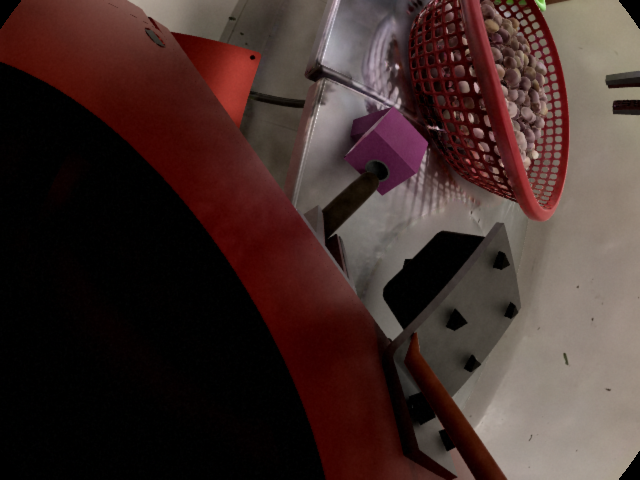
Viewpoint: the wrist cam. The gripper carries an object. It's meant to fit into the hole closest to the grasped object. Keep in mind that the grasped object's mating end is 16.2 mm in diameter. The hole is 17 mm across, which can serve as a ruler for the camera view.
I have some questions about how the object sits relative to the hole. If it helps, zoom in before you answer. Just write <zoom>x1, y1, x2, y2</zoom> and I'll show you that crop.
<zoom>300, 130, 410, 240</zoom>
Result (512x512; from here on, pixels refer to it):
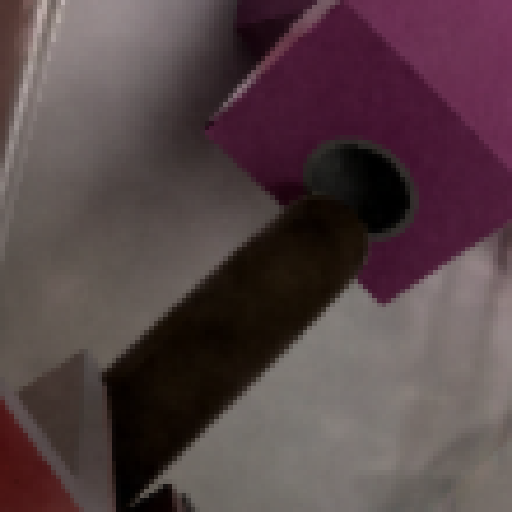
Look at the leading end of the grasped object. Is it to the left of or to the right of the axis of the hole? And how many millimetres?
0 mm
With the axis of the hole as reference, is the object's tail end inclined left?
yes
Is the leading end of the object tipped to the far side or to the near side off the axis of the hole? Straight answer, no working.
near side
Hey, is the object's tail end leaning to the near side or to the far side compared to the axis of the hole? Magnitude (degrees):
3 degrees to the far side
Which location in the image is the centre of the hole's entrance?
(359, 190)
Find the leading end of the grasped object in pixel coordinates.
(333, 230)
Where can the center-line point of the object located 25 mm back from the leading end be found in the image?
(248, 311)
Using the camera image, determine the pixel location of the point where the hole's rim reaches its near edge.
(381, 155)
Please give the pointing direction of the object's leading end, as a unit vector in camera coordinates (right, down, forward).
[0.62, -0.62, 0.48]
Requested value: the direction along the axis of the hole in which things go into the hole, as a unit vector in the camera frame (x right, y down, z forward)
[0.47, -0.69, 0.54]
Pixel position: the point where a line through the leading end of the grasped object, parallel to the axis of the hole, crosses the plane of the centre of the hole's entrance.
(353, 199)
